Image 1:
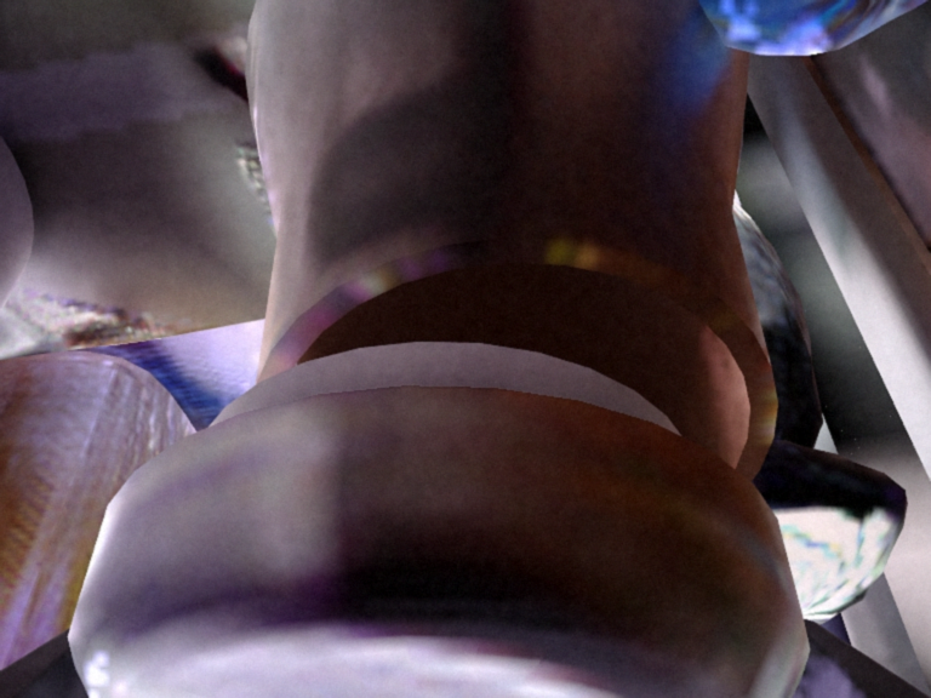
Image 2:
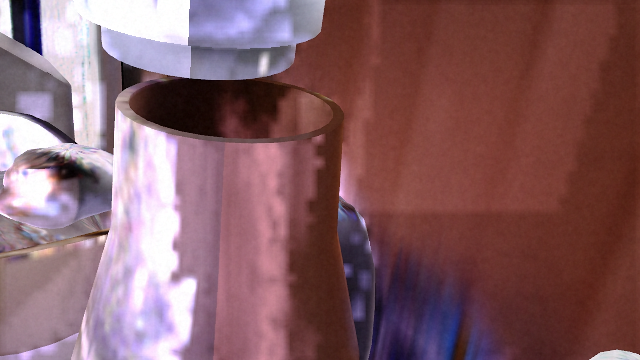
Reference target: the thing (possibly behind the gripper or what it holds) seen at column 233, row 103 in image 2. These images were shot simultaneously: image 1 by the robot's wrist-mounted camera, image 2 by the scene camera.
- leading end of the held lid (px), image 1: (444, 506)
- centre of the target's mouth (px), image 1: (512, 446)
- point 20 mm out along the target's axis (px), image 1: (517, 557)
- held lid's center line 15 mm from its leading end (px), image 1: (442, 612)
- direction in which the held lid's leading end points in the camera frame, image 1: [0.00, -0.75, 0.66]
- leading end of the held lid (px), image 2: (201, 47)
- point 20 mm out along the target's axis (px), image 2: (236, 47)
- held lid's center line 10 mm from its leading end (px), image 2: (202, 18)
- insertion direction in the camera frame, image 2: [-0.11, 0.91, 0.40]
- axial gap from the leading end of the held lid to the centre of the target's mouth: 18.1 mm
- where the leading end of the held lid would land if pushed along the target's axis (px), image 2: (200, 96)
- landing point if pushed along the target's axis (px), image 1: (447, 406)
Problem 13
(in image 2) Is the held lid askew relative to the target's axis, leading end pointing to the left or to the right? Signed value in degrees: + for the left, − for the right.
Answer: 1
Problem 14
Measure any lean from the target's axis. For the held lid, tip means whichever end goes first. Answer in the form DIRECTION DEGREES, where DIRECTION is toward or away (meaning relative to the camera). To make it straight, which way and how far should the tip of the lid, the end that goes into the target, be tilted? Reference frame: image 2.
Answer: toward 5
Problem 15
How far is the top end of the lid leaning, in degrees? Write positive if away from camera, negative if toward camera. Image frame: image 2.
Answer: -5°
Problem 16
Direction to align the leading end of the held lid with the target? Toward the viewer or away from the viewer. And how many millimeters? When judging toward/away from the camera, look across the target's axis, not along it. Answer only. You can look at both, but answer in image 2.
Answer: 6.1 mm toward
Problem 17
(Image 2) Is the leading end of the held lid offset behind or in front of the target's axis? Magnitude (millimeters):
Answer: 6.1 mm behind
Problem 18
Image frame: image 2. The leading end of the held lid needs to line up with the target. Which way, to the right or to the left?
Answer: right
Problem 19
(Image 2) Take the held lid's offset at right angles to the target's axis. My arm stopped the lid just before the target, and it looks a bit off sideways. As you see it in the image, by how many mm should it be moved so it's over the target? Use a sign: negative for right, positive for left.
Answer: -12.0 mm
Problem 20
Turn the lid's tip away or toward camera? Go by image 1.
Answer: away
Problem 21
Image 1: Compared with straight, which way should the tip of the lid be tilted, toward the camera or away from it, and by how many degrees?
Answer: Away from the camera, 5°
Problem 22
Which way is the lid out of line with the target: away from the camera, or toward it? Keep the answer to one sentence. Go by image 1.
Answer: It is out of line toward the camera.
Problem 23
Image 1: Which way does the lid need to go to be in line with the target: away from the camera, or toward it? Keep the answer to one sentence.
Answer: It needs to go away from the camera.
